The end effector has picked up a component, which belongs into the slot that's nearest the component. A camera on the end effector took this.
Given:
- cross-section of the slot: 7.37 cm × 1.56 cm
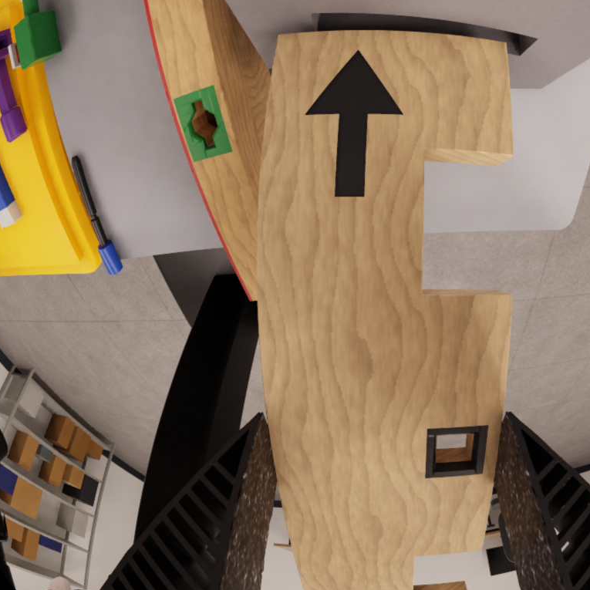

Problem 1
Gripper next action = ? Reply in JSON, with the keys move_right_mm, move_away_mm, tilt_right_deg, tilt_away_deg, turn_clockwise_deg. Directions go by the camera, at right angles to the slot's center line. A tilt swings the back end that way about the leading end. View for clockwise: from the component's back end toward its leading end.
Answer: {"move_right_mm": 10.9, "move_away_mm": 0.7, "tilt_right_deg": -1, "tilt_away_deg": 6, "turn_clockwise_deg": 3}
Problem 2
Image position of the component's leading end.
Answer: (392, 41)
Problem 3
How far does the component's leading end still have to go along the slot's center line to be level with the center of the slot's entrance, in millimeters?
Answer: 5.7 mm
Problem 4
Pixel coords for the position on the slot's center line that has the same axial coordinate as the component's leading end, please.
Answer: (425, 43)
